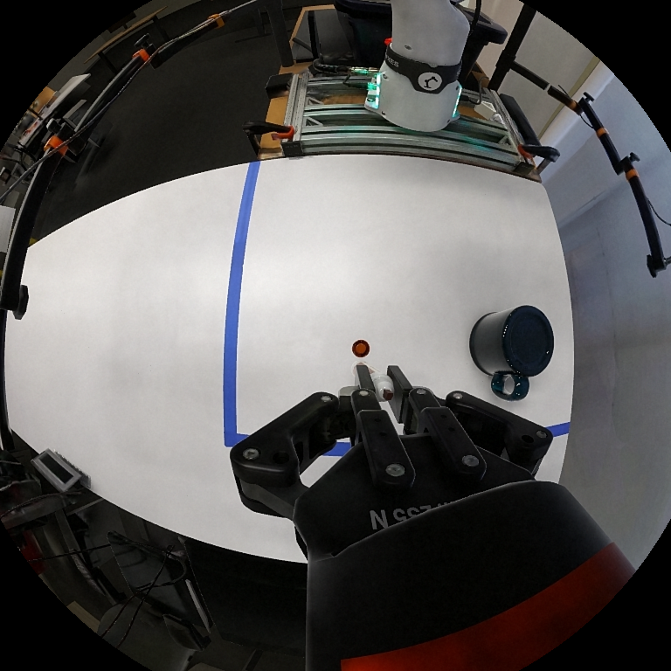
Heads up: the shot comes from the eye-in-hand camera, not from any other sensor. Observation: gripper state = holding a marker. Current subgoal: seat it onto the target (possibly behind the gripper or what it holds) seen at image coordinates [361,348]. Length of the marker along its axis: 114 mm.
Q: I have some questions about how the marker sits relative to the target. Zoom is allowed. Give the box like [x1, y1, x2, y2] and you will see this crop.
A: [310, 330, 410, 430]
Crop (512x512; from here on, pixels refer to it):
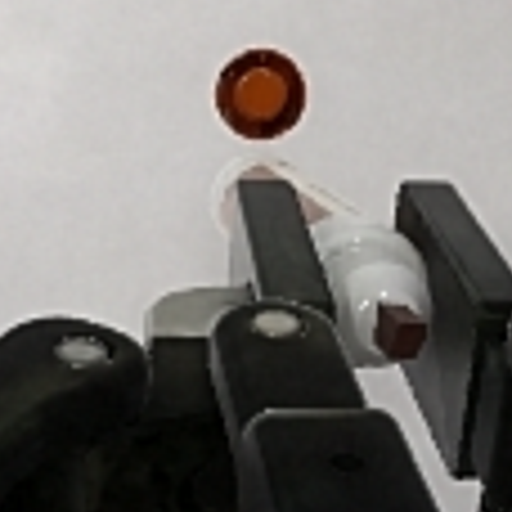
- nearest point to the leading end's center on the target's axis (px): (265, 91)
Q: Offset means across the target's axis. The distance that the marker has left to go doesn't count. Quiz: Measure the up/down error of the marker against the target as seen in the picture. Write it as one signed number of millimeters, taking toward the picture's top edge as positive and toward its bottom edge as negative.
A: -19.8 mm
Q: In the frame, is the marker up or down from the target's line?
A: It's down from the line in the frame.
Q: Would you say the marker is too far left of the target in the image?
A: Yes
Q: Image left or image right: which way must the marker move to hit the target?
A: Image right
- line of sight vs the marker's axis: 10.7°
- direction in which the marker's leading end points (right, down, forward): [-0.04, 0.00, 1.00]
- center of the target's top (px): (261, 93)
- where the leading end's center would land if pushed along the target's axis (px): (254, 196)
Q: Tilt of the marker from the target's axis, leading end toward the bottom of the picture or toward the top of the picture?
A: up
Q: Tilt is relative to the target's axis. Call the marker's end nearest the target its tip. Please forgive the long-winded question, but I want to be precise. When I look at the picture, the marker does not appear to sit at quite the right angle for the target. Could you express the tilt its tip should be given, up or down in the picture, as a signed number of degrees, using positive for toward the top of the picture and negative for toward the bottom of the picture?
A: -4.6°
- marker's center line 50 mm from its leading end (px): (303, 243)
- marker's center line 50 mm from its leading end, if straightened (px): (269, 216)
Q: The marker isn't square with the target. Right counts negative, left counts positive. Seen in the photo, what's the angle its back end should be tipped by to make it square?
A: 5.7°
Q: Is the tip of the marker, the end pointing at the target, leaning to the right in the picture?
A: No
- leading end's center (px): (257, 199)
